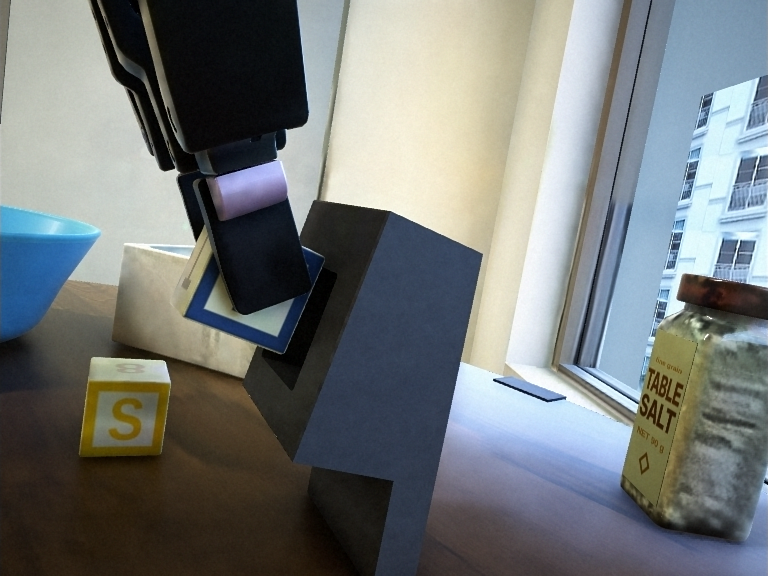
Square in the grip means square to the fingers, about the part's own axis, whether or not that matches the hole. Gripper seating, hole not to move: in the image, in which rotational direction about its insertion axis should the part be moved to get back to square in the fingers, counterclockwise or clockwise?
Clockwise
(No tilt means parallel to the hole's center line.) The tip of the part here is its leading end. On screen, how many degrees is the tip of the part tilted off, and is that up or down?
4°, down
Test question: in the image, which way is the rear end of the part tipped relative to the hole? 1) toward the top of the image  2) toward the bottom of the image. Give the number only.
1
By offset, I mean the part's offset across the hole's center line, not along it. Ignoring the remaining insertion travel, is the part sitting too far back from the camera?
Yes.
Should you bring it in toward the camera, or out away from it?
In toward the camera
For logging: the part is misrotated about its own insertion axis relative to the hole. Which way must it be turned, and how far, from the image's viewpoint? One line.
clockwise 5 degrees
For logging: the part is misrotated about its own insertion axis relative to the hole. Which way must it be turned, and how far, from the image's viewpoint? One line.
clockwise 5 degrees
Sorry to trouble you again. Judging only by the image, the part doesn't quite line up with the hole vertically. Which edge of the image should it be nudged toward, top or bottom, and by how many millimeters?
Bottom, 5 mm
